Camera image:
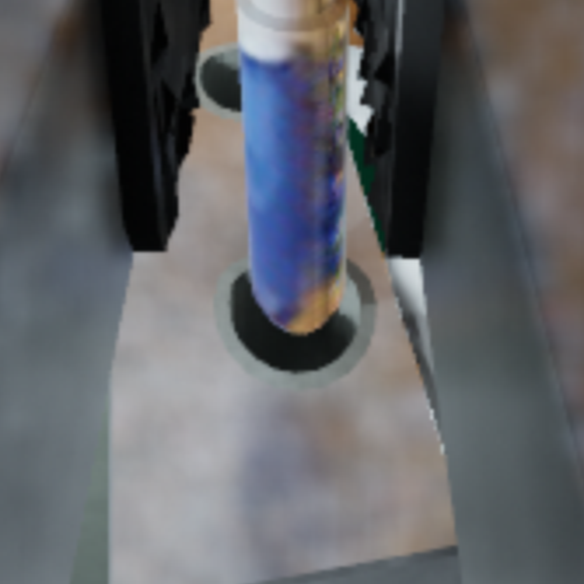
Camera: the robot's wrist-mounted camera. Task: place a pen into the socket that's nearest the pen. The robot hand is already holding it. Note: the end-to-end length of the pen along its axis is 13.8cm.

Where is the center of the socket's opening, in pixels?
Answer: [293, 306]
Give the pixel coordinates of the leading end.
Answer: [297, 307]
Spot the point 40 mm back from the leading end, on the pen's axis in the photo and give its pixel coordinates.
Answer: [295, 46]
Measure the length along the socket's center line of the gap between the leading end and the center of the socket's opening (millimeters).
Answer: 4.6 mm
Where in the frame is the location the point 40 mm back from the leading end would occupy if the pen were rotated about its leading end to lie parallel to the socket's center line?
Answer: [296, 63]
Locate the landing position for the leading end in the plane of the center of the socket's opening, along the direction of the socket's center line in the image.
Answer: [297, 331]
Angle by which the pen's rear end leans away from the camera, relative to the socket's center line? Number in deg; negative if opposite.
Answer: 4
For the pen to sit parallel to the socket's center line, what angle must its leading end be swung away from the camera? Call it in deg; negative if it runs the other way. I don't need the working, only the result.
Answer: 4
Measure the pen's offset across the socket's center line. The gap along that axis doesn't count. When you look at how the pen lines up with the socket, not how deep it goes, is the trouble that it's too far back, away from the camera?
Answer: No
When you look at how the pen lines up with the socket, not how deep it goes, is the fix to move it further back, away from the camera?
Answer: Yes
